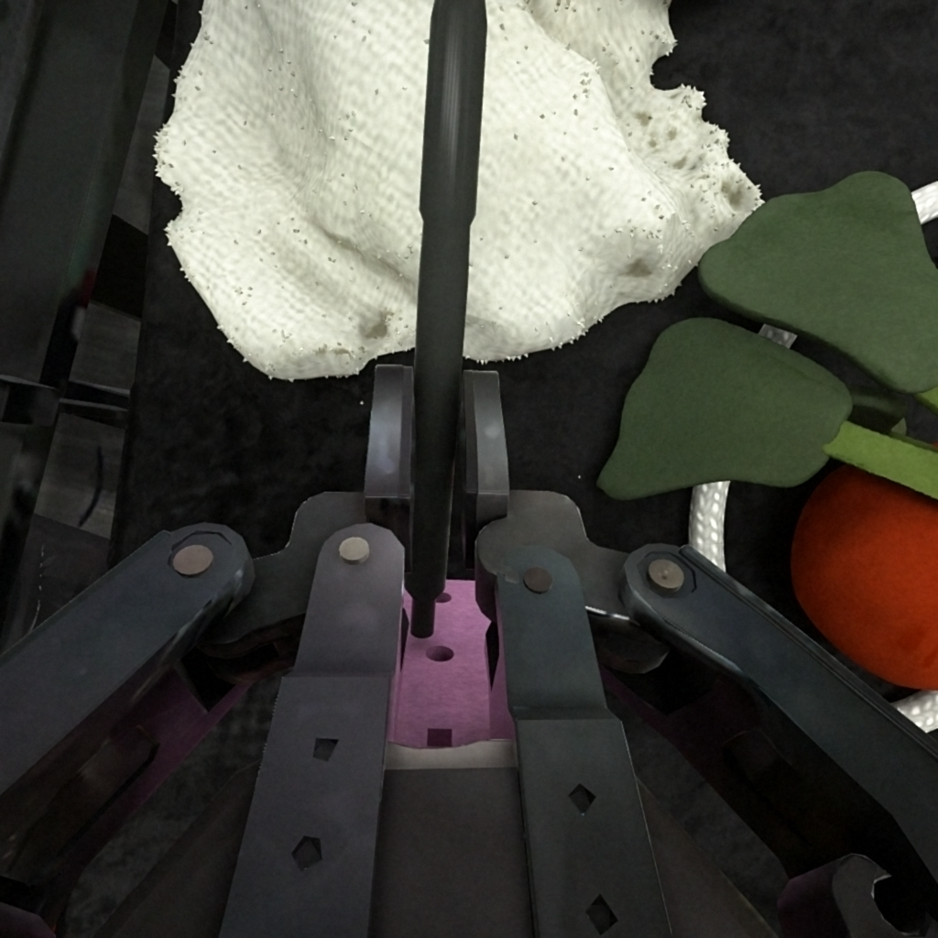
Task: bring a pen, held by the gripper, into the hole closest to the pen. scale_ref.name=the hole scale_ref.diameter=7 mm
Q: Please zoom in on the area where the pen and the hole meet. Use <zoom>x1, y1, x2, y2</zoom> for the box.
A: <zoom>300, 460, 510, 670</zoom>
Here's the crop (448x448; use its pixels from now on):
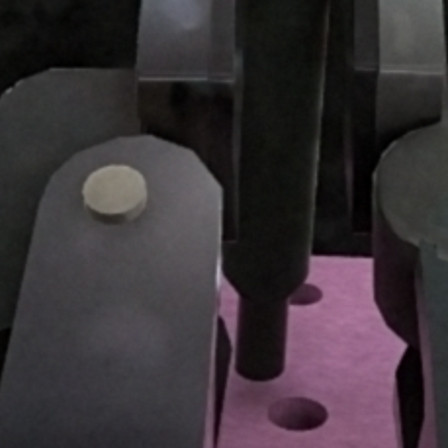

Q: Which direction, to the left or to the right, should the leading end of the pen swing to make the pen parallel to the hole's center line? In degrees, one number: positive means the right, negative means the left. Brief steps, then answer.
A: Leading end at (259, 365)
30 mm back along its center line: (273, 133)
If it were straight, that would be at (272, 123)
The difference has a component of 2.5 px to the right
At about 9.16 px/mm, that's 2.5 / 9.16 = 0.3 mm
Its rear end leans asin(0.3 / 30) = 1° that way, so its leading end points to the left
Answer: 1

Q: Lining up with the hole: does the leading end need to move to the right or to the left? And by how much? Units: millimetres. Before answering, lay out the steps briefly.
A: Leading end at (259, 365), hole at (297, 413)
Gap along the axis ≈ 4.1 mm
Pushed straight in, it lands at (257, 397)
Its miss has a component of 40.9 px to the left
Scale that way ≈ 8.6 px/mm
Offset = 40.9 / 8.6 = 4.8 mm
Answer: 4.8 mm right

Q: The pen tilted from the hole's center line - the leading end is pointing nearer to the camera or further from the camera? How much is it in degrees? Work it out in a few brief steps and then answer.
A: Leading end at (259, 365)
30 mm back along its center line: (273, 133)
If it were straight, that would be at (272, 123)
The difference has a component of 9.0 px nearer to the camera
At about 3.16 px/mm, that's 9.0 / 3.16 = 2.8 mm
Its rear end leans asin(2.8 / 30) = 5° that way, so its leading end points further from the camera
Answer: 5° further

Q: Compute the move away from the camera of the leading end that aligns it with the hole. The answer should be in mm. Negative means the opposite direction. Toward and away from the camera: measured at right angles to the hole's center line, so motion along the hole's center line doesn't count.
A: -3.1

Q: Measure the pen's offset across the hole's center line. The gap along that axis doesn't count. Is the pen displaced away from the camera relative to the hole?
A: Yes
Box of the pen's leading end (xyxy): [233, 350, 285, 381]
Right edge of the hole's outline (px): (328, 414)
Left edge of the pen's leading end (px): (233, 364)
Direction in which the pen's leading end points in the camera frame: [-0.08, 0.93, 0.35]
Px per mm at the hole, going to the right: 8.7
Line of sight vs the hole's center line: 57°
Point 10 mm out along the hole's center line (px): (302, 335)
